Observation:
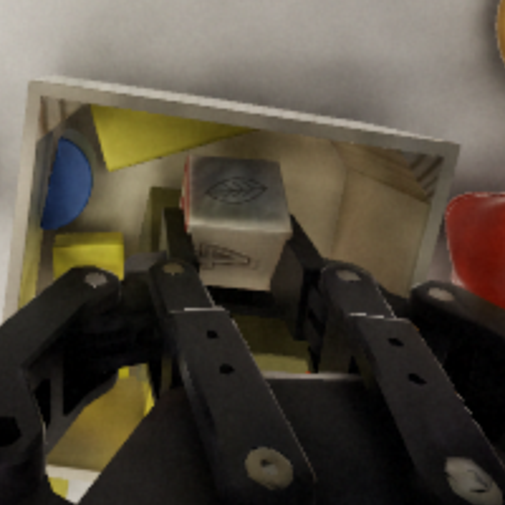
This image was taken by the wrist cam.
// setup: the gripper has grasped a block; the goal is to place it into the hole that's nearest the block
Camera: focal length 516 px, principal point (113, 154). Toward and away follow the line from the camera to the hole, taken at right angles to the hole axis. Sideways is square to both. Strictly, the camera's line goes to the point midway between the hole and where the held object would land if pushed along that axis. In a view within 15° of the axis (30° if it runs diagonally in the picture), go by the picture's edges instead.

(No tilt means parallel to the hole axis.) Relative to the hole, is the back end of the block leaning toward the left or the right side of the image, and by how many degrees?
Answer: Toward the left side, 5 degrees
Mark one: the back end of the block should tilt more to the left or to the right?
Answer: right
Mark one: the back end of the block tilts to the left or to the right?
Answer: left
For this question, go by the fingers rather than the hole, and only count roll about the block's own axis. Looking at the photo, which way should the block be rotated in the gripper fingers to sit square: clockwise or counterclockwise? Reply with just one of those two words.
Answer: counterclockwise
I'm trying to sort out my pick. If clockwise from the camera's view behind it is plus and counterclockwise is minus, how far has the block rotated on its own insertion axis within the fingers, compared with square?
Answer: 3°
